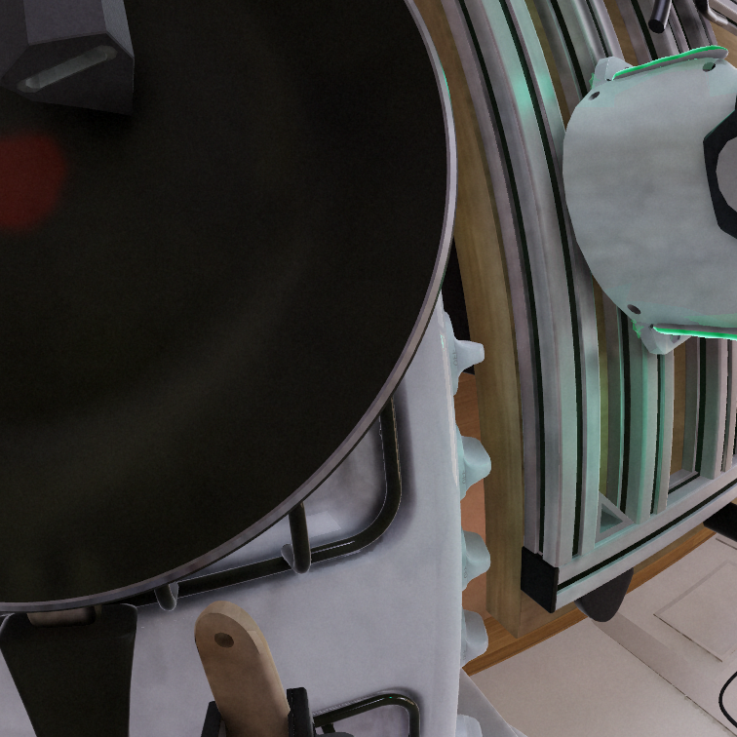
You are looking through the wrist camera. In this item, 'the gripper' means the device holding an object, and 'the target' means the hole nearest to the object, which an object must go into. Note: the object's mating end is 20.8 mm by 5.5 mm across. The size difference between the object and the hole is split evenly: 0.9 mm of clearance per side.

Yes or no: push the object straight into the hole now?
No. Twist the object 10° clockwise, as seen from its back end. Shift the object 5.1 mm left and 6.2 mm farther from the camera. Then slide it straight in.

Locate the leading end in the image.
(218, 606)

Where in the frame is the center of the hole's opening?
(65, 69)

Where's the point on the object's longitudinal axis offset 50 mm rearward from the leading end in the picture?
(258, 723)

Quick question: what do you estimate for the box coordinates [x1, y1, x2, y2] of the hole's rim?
[25, 49, 106, 88]

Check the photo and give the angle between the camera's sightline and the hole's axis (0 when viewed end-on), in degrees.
61°

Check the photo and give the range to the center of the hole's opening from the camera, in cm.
14.3 cm

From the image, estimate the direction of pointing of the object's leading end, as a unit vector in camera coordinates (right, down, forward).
[-0.22, -0.94, -0.27]

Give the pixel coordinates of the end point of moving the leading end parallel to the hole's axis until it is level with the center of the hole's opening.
(84, 53)

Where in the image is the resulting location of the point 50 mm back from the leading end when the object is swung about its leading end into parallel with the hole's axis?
(257, 724)
